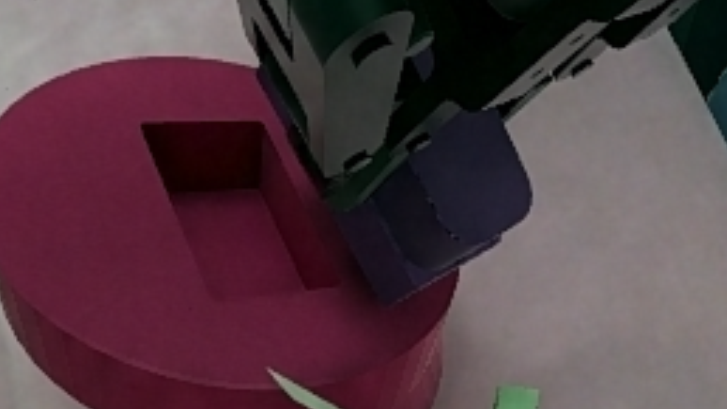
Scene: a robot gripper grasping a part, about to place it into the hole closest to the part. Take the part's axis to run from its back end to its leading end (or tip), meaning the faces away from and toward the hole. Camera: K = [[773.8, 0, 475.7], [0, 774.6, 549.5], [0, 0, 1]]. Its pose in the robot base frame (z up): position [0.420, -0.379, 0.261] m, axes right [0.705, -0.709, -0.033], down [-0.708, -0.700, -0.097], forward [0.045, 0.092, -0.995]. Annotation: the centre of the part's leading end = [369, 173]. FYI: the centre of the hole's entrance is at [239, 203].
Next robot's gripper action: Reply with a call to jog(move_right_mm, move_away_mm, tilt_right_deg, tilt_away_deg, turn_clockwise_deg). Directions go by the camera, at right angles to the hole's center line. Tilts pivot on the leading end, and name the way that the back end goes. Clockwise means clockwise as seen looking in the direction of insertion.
jog(-32.5, 1.2, -15, 27, 20)

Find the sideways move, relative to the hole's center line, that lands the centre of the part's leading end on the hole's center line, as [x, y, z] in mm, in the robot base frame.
[-19.1, 24.6, 9.5]

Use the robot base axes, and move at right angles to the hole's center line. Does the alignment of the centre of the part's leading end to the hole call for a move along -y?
No

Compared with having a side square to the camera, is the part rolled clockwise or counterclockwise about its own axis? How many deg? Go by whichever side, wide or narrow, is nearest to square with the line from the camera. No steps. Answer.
Clockwise, 16°

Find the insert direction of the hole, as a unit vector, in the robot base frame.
[-0.49, -0.04, -0.87]
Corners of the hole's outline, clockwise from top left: [138, 122], [262, 120], [342, 286], [211, 301]
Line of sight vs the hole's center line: 50°
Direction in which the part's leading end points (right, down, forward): [-0.51, -0.02, 0.86]
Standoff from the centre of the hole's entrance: 1.92 cm
